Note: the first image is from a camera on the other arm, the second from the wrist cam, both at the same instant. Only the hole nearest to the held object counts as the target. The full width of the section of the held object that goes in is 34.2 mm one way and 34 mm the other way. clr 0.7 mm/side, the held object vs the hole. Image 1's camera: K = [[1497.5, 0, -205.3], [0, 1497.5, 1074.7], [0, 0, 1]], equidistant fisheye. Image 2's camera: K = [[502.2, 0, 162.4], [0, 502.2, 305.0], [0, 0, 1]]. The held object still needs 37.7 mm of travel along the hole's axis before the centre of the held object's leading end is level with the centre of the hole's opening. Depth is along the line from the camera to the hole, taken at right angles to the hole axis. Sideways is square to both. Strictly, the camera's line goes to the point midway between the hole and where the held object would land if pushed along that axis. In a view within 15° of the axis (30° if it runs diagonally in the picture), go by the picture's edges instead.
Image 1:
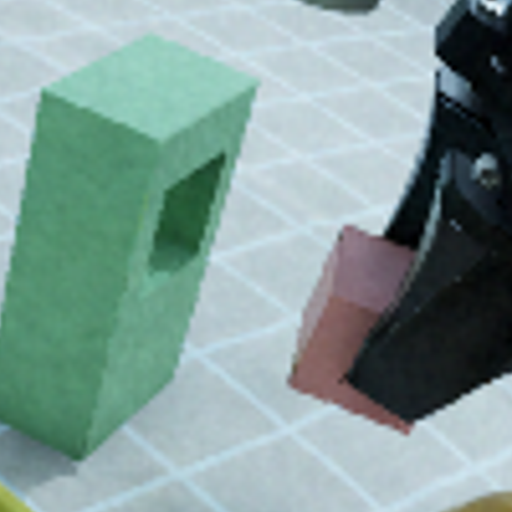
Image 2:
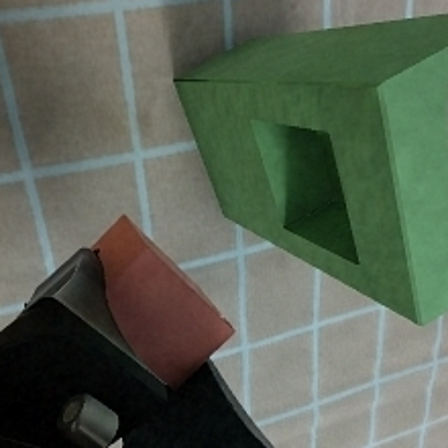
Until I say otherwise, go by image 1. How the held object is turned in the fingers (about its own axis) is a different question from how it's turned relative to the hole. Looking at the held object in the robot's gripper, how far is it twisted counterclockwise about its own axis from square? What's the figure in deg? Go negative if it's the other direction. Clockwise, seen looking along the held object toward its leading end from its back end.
3
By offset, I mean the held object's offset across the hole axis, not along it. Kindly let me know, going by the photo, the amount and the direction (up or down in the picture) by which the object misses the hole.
Down, 3 mm
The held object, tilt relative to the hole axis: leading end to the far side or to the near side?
near side
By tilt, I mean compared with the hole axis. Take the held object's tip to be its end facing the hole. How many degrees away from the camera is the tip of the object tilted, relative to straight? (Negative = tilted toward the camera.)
-18°
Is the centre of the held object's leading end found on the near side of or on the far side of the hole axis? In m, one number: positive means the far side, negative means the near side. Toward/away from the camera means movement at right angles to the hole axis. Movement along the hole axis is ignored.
0.009
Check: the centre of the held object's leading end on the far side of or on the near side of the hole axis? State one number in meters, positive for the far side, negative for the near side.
0.009
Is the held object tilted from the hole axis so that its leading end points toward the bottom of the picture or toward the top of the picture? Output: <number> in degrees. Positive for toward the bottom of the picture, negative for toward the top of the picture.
6
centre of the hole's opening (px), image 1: (183, 224)
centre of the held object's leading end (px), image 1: (314, 303)
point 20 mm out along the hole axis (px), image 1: (251, 258)
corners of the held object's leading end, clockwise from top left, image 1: (343, 220), (330, 292), (285, 387), (300, 312)
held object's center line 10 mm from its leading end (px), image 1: (351, 318)
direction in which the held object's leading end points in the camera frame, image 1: [-0.94, -0.34, 0.04]
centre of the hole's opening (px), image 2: (302, 189)
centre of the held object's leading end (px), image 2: (177, 268)
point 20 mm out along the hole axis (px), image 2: (237, 225)
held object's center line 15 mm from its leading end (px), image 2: (138, 306)
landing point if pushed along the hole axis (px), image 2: (293, 202)
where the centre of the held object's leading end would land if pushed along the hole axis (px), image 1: (187, 238)
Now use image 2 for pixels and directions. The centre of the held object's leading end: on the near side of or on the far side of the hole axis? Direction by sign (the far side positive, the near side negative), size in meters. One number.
0.009
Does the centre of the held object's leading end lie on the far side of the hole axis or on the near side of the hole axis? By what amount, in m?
0.009 m to the far side
